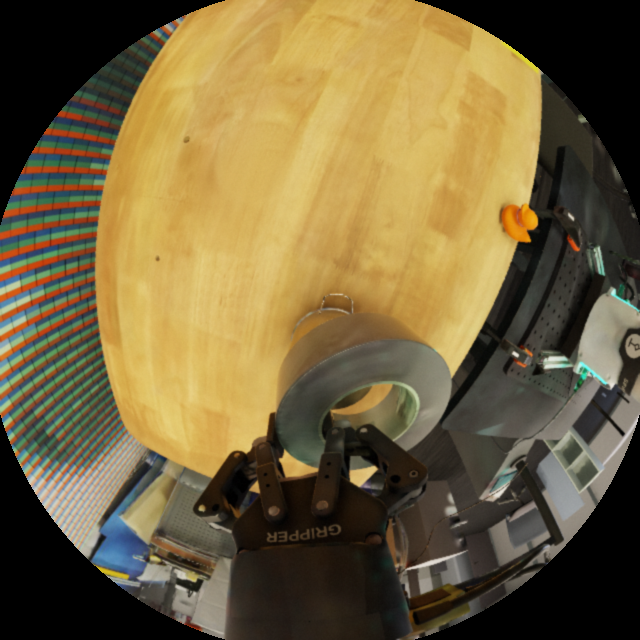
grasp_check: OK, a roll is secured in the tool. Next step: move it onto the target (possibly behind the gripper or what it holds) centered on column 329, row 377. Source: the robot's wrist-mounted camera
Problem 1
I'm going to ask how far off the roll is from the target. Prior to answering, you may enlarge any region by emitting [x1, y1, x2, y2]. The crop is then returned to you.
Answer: [190, 220, 460, 490]
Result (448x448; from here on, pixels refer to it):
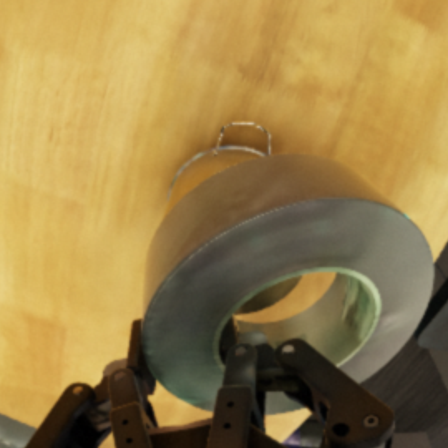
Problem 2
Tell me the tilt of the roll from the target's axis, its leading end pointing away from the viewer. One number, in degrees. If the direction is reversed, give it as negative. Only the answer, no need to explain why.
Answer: -1
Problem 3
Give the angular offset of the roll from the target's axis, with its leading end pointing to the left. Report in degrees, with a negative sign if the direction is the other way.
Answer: 9
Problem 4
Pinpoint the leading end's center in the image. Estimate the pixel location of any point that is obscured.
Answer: (275, 274)
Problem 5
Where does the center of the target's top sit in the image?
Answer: (231, 261)
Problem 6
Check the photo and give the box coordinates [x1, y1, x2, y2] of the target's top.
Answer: [155, 193, 307, 316]
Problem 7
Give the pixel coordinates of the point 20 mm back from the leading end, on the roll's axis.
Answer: (285, 298)
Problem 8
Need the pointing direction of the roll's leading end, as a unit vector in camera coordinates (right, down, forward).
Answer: [-0.12, -0.38, 0.92]
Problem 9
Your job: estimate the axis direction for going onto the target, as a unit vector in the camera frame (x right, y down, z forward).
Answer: [0.03, -0.38, 0.93]
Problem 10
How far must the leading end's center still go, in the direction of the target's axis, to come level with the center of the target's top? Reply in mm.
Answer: 16.2 mm
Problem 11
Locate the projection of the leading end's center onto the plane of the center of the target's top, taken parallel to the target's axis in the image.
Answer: (272, 257)
